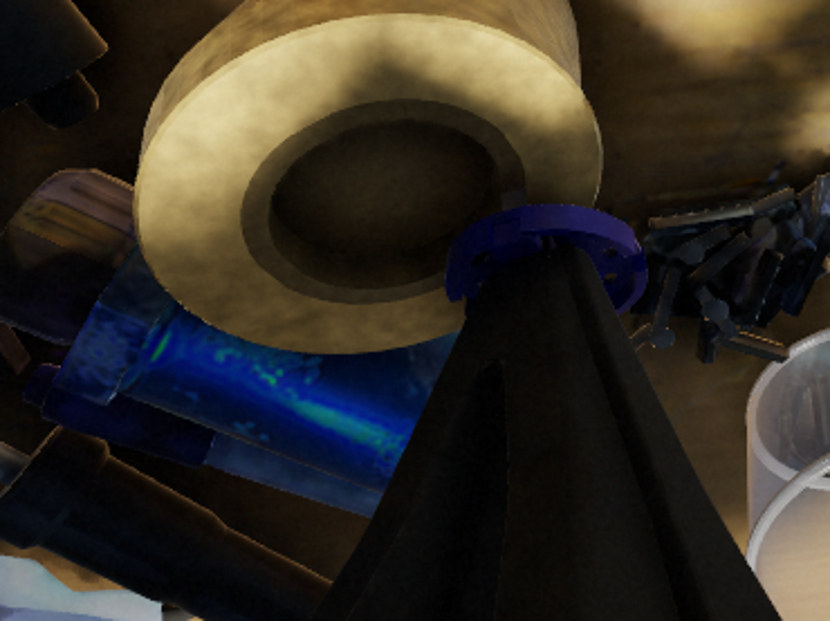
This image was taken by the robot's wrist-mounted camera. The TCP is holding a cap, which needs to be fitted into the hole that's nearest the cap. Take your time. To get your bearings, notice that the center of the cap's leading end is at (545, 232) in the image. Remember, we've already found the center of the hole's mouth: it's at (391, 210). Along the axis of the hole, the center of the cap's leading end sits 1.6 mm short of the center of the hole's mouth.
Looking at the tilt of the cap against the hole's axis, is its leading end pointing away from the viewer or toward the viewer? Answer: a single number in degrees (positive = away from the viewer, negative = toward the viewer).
-7

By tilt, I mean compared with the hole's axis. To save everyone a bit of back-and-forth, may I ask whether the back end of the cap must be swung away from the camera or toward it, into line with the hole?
Toward

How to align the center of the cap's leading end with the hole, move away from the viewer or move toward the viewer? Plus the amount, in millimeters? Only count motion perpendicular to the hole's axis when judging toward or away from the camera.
Toward, 11.3 mm

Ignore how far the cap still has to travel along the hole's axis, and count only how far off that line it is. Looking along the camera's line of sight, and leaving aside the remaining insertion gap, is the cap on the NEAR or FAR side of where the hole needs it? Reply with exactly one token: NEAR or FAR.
FAR

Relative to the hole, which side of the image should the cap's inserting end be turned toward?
Left

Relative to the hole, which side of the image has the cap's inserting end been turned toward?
Right

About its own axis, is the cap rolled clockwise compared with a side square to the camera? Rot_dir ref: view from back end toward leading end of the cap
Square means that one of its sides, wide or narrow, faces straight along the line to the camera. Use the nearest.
No

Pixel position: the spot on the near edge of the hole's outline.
(359, 125)

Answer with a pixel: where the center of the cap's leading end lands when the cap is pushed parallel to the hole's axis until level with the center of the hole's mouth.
(542, 224)

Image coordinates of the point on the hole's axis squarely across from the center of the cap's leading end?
(393, 219)
